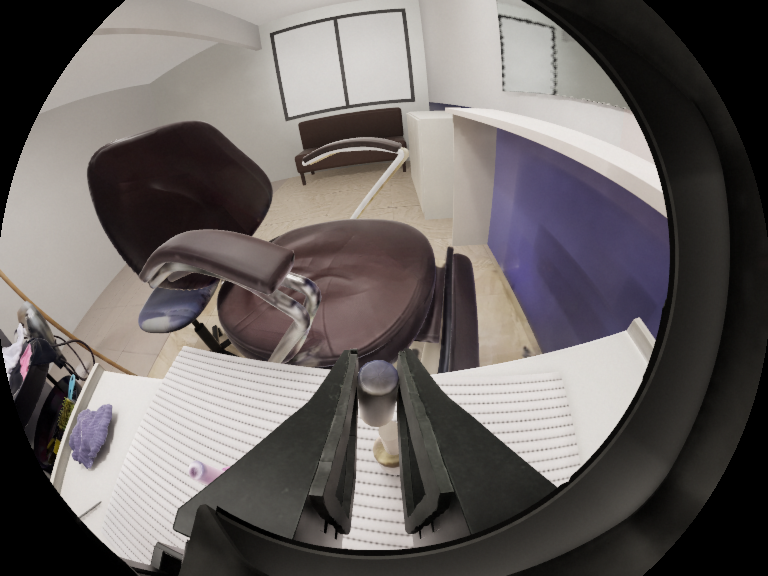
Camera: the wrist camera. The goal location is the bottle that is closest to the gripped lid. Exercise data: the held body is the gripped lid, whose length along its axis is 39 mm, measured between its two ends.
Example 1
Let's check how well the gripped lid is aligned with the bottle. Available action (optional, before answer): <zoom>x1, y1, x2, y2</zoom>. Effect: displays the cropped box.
<zoom>320, 350, 430, 460</zoom>
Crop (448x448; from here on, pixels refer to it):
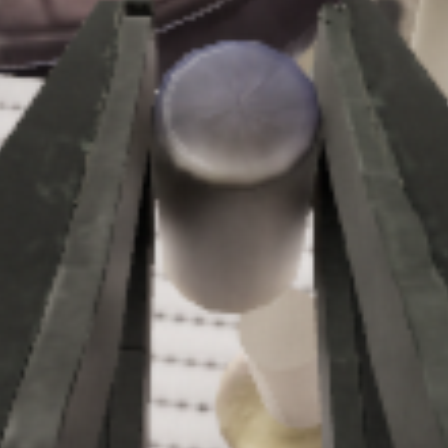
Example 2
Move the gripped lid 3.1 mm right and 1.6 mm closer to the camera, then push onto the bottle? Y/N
No. Tilt the gripped lid's upper end 6° left and 7° farther from the camera, pivoting on its bottom. Then make that move, and slide it straight on.
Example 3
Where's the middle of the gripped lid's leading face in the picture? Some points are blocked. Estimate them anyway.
x=231, y=251
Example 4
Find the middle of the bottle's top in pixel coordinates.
x=282, y=327
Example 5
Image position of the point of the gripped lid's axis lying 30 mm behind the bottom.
x=235, y=148
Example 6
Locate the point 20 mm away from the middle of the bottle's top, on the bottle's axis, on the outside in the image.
x=267, y=273
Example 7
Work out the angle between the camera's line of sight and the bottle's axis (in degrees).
19°
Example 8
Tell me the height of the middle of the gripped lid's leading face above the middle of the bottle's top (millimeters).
25.1 mm
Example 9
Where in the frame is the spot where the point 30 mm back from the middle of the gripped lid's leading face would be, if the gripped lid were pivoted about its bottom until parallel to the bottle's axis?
x=188, y=122
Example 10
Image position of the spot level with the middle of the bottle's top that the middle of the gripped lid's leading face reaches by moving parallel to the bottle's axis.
x=256, y=323
